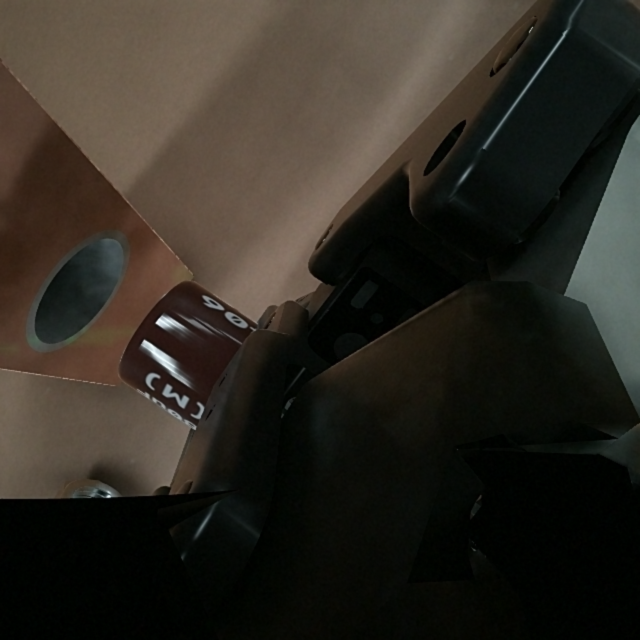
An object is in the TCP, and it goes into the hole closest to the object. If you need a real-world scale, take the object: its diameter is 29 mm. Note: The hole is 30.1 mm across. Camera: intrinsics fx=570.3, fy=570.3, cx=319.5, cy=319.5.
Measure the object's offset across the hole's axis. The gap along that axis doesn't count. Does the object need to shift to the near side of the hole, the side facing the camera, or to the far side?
far

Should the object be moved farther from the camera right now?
Yes

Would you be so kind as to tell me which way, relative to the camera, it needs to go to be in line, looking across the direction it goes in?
Away from the camera

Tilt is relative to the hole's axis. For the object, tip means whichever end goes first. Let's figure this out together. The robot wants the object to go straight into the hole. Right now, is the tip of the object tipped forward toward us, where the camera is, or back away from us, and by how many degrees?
Forward toward us, 5 degrees.

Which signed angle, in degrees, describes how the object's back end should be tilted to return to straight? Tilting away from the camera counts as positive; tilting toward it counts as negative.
-5°

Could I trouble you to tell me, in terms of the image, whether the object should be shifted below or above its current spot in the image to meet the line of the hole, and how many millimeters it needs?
Below, 2.2 mm

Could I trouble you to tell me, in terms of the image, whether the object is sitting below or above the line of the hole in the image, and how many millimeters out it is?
Above, 2.2 mm
